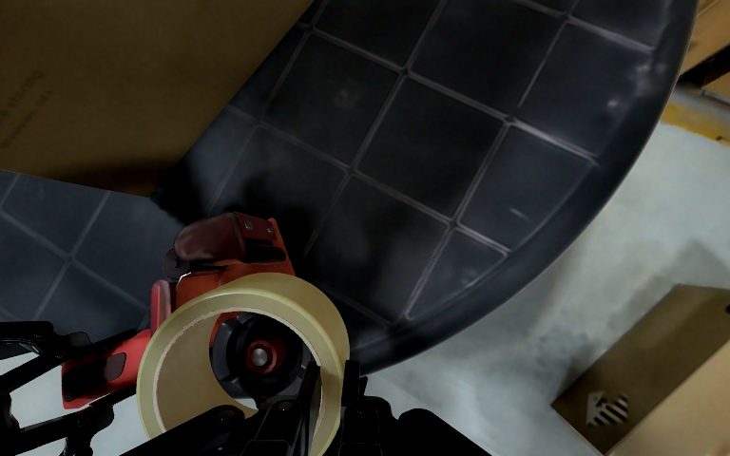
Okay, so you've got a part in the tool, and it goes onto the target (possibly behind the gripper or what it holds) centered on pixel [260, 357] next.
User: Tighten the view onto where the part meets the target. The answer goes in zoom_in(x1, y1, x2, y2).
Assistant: zoom_in(140, 150, 410, 420)
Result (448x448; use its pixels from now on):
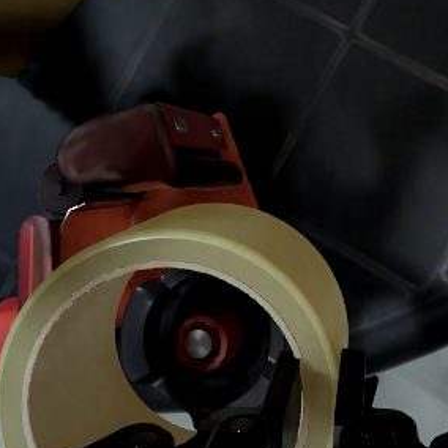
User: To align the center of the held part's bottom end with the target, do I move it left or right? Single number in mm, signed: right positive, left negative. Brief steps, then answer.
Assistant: Leading end at (217, 332), target at (200, 343)
Gap along the axis ≈ 9.7 mm
Pushed straight on, it lands at (227, 325)
Its miss has a component of 26.3 px right
Scale that way ≈ 2.43 px/mm
Offset = 26.3 / 2.43 = 10.8 mm
Final answer: -10.8
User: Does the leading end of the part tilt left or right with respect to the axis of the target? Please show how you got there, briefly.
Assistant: Leading end at (217, 332)
30 mm back along its center line: (189, 371)
If it were straight, that would be at (177, 361)
The difference has a component of 11.4 px right
At about 3.0 px/mm, that's 11.4 / 3.0 = 3.8 mm
Its back end leans asin(3.8 / 30) = 7° that way, so its leading end points left
Final answer: Left
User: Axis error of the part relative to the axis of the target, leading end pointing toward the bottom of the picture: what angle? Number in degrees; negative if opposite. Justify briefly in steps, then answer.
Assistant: Leading end at (217, 332)
30 mm back along its center line: (189, 371)
If it were straight, that would be at (177, 361)
The difference has a component of 10.0 px toward the bottom of the picture
At about 3.27 px/mm, that's 10.0 / 3.27 = 3.1 mm
Its back end leans asin(3.1 / 30) = 6° that way, so its leading end points toward the top of the picture
Final answer: -6
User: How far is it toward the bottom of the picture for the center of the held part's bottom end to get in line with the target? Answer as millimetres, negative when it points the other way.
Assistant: 7.6
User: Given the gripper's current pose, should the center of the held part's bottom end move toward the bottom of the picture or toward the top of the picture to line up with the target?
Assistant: Down
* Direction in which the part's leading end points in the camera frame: [-0.01, -0.01, 1.00]
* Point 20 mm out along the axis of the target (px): (175, 362)
